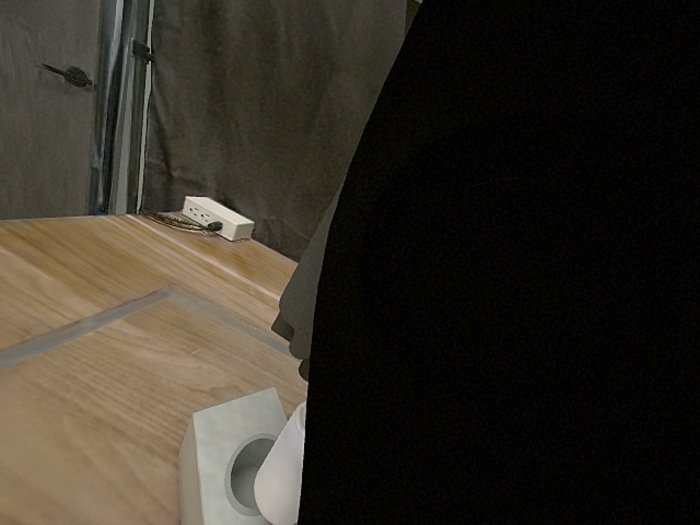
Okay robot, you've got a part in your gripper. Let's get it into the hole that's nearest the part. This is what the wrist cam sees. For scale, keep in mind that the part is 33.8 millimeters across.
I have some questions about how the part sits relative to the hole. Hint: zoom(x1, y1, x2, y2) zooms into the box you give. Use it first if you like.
zoom(230, 375, 380, 525)
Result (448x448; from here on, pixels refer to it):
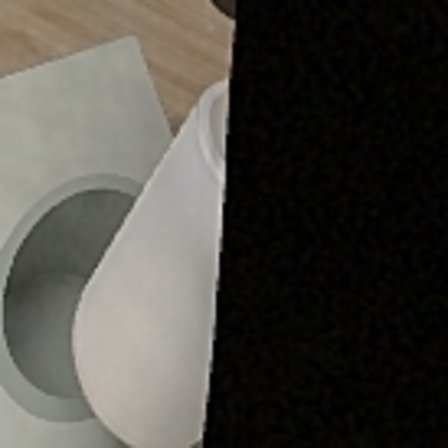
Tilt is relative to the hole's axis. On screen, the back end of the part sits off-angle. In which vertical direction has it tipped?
Up
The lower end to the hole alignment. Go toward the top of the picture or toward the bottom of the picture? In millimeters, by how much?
up, 14 mm
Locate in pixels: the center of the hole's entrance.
(92, 281)
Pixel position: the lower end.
(152, 344)
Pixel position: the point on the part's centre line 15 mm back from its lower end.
(194, 274)
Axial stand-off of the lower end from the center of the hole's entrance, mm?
16 mm
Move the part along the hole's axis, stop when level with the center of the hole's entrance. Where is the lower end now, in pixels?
(126, 384)
